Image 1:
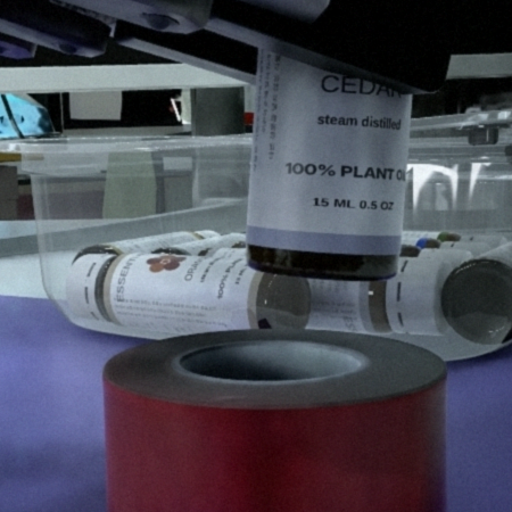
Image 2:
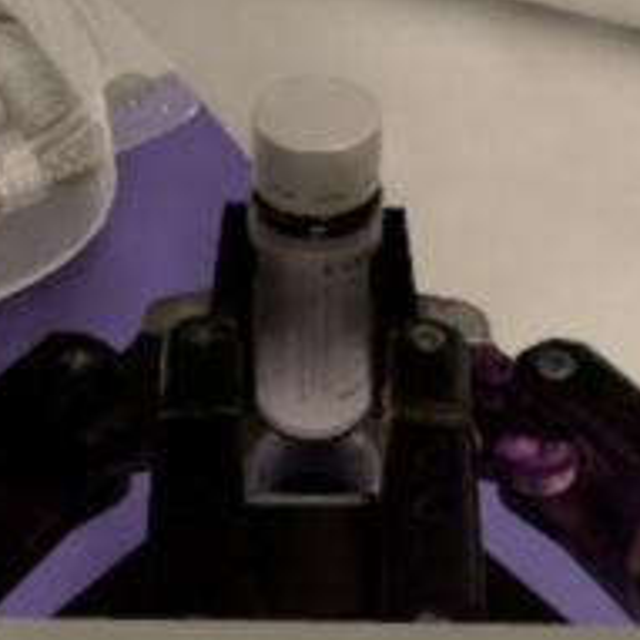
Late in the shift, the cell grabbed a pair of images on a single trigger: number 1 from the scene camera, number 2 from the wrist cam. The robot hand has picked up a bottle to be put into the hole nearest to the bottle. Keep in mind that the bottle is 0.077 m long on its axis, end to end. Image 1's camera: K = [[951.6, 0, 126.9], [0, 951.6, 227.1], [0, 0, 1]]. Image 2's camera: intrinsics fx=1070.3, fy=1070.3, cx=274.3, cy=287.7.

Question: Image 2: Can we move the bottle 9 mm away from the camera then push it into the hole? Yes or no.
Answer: No. That move goes the wrong way. Tilt the bottle's tail end 6° toward the camera, pivoting on its bottom. Move the bottle 9 mm toward the camera. Then guide it straight in.
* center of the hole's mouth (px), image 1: (269, 360)
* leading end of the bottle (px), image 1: (319, 273)
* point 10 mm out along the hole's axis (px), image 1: (267, 295)
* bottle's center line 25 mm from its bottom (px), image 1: (331, 111)
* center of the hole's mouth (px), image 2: (313, 473)
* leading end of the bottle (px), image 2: (313, 404)
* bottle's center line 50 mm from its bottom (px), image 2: (315, 232)
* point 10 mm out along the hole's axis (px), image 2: (312, 450)
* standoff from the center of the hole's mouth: 13 mm
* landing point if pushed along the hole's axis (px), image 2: (313, 435)
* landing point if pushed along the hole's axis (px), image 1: (321, 353)
